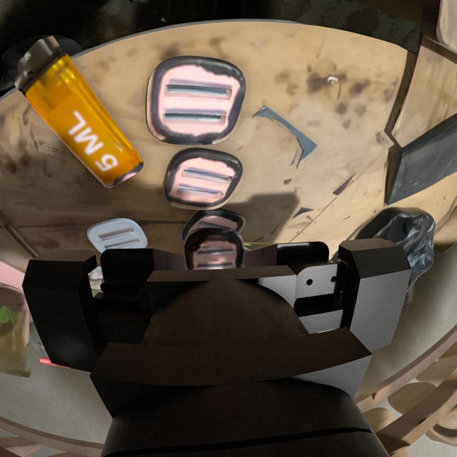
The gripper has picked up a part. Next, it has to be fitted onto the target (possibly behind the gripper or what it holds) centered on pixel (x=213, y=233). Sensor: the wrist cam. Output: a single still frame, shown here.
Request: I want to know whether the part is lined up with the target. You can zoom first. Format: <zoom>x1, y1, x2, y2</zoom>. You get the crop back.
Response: <zoom>140, 170, 260, 290</zoom>
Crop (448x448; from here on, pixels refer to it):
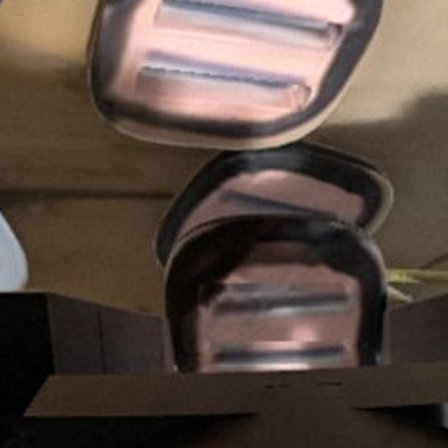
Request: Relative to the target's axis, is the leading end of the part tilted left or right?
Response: right
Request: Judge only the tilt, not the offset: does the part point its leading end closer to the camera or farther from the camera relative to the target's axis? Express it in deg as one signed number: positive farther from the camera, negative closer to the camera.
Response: 27
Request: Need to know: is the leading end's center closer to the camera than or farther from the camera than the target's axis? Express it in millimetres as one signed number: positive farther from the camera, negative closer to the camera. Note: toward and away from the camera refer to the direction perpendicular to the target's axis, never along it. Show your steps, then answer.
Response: Leading end at (276, 306), target at (275, 236)
Gap along the axis ≈ 11.4 mm
Pushed straight on, it lands at (265, 261)
Its miss has a component of 22.2 px farther from the camera
Scale that way ≈ 2.63 px/mm
Offset = 22.2 / 2.63 = 8.4 mm
=> 8.4
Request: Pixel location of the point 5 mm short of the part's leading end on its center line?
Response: (276, 319)
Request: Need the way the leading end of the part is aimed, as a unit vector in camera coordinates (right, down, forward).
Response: [-0.06, -0.47, 0.88]
